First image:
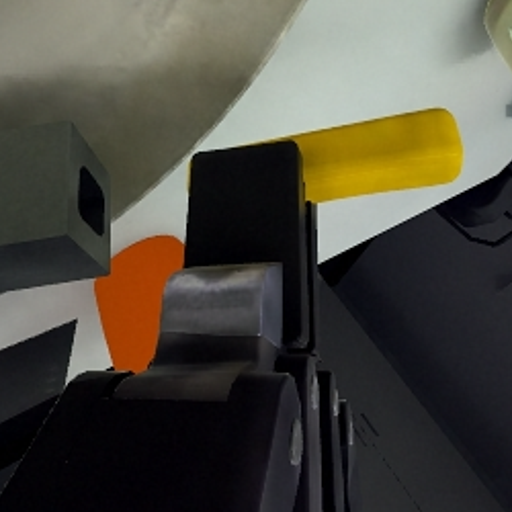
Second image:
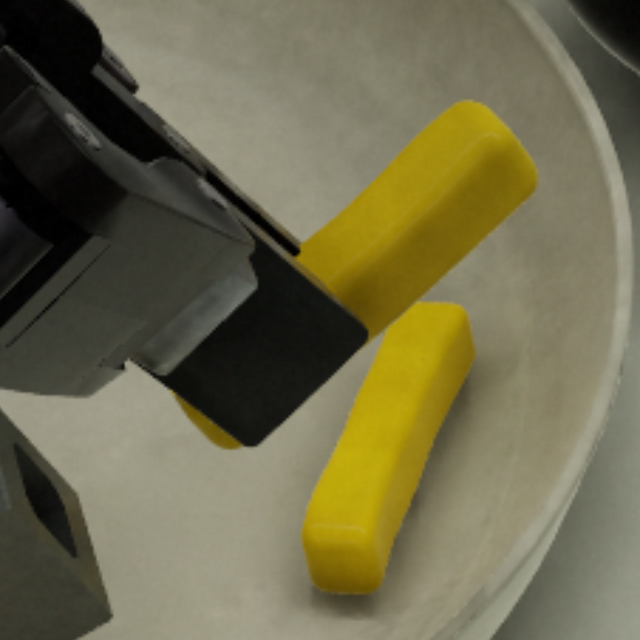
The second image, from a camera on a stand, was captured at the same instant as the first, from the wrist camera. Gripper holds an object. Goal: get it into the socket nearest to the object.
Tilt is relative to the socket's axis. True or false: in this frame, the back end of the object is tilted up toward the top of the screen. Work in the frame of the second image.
True
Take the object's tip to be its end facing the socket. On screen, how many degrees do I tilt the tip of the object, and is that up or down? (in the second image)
11°, up
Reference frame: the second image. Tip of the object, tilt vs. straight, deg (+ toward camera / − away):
4°
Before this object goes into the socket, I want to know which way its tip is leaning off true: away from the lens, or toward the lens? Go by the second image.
Toward the lens
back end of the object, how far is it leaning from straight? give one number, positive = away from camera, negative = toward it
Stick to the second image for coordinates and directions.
+4°
